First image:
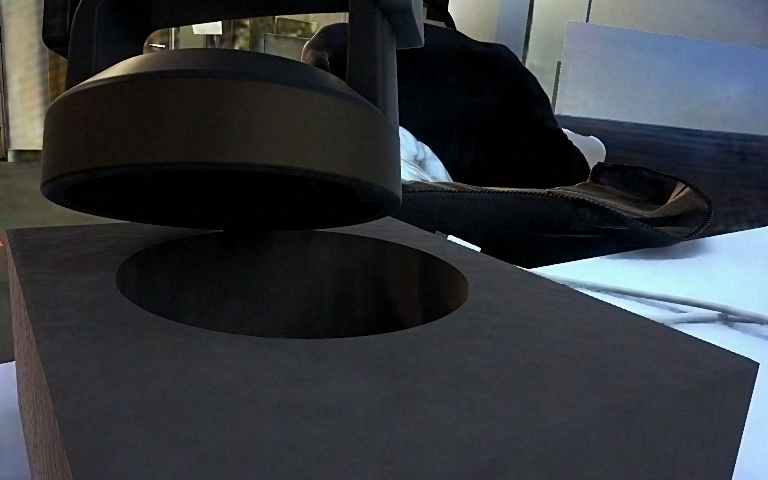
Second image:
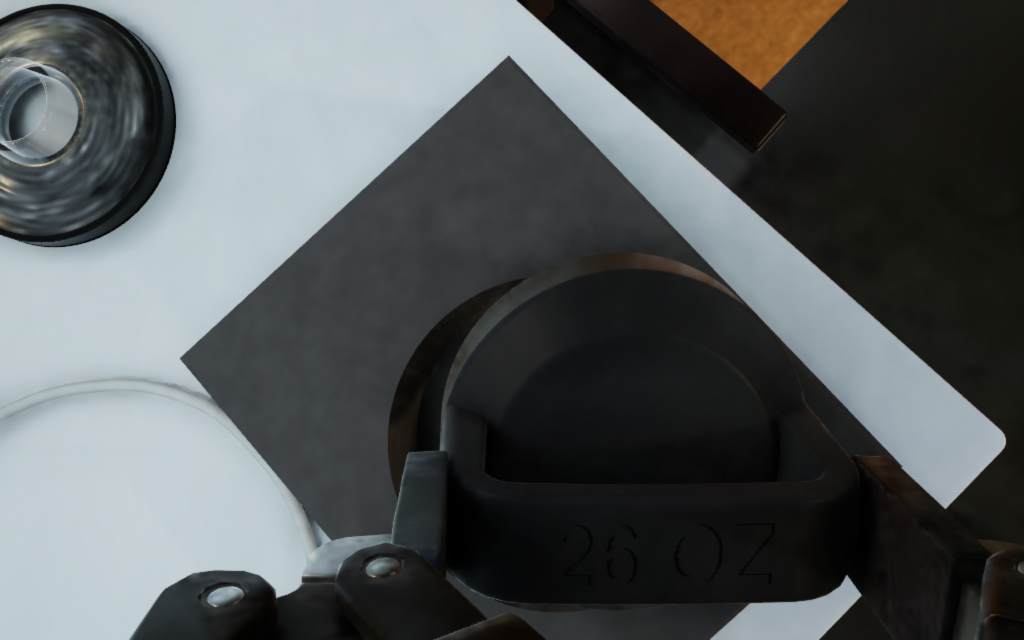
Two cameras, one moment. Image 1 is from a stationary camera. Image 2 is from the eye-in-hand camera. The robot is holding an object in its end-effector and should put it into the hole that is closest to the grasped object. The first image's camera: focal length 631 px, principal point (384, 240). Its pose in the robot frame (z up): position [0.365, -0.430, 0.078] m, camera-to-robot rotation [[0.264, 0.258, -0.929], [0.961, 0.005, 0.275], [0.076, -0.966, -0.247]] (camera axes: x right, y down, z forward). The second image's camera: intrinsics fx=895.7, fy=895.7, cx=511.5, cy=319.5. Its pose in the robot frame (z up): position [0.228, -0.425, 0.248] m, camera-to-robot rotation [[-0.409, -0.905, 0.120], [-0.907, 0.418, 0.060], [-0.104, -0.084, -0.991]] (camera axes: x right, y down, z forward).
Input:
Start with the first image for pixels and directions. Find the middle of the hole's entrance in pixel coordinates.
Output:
(299, 270)
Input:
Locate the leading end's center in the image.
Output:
(231, 207)
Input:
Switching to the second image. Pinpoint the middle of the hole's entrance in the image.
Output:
(551, 441)
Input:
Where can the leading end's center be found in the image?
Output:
(614, 420)
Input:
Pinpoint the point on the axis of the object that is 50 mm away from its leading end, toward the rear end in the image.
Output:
(658, 536)
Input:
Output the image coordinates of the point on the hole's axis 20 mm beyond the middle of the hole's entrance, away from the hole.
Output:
(546, 446)
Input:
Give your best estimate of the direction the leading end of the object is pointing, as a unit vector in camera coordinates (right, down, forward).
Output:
[-0.04, -0.28, 0.96]
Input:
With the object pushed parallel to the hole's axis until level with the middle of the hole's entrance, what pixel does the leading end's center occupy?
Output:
(613, 419)
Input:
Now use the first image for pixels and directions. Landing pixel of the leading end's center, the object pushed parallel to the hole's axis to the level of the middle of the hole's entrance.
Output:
(230, 269)
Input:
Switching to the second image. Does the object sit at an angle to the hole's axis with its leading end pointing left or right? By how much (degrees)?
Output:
Left, 8°
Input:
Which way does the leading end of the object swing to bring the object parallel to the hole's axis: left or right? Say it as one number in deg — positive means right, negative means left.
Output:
8
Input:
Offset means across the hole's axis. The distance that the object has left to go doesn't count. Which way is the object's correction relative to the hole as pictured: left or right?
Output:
Left
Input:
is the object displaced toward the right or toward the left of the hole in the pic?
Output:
toward the right
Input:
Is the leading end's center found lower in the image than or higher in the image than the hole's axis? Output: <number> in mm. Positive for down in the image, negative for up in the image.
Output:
-5.3
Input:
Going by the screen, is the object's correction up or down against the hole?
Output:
The correction is down on the screen.
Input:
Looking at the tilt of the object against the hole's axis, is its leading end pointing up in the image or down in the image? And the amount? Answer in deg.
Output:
Up, 21°
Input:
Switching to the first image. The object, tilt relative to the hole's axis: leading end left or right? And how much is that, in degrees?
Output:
Right, 1°
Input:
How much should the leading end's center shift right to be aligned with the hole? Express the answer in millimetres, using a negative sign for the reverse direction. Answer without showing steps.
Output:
15.6
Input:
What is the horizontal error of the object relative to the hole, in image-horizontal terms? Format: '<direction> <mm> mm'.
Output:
left 15.6 mm
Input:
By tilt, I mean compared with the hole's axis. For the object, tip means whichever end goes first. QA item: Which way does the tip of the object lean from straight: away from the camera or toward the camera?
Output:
The tip leans 22° toward the camera.
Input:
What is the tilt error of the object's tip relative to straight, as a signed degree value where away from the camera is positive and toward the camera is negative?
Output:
-22°
